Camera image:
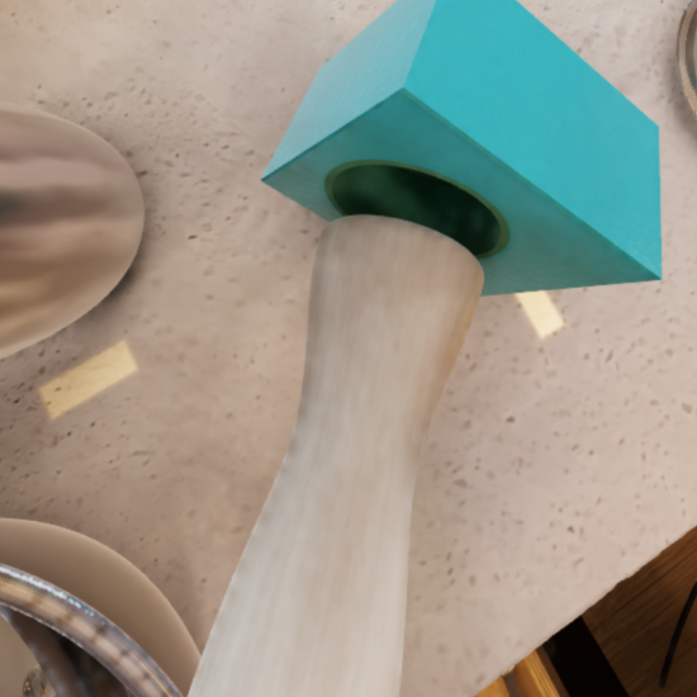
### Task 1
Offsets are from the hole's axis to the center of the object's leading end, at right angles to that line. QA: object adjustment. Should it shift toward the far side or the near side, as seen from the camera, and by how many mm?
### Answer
Near side, 8.3 mm
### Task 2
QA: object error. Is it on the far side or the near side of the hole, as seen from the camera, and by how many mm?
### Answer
Far side, 8.3 mm
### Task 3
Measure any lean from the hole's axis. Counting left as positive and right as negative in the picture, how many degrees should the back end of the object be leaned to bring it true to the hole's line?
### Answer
3°
